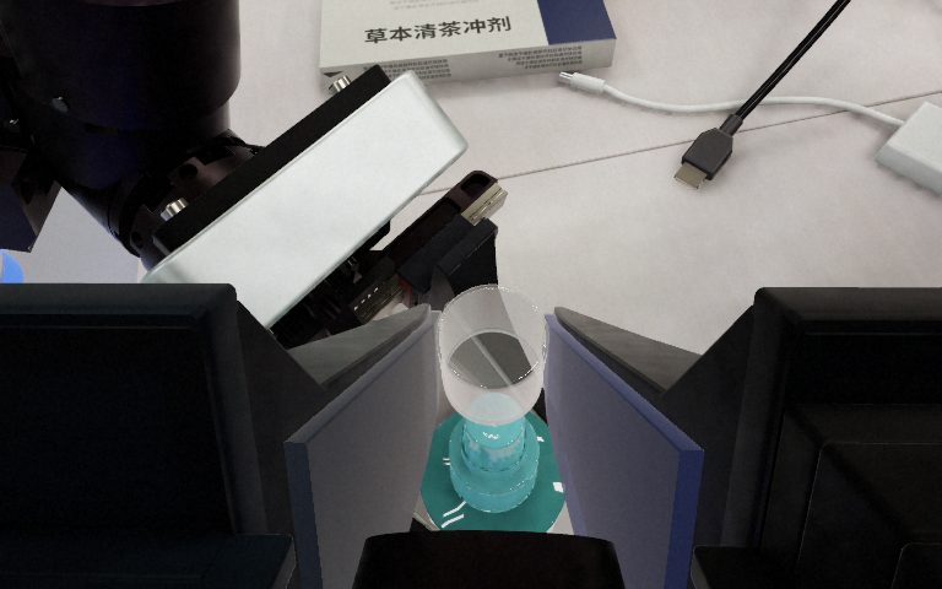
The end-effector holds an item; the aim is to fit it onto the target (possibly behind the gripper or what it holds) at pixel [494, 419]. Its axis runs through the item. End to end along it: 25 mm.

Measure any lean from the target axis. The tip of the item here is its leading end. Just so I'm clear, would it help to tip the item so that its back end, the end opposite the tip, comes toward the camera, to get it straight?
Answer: No
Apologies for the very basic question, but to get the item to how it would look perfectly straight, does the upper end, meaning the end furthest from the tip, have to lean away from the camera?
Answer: Yes
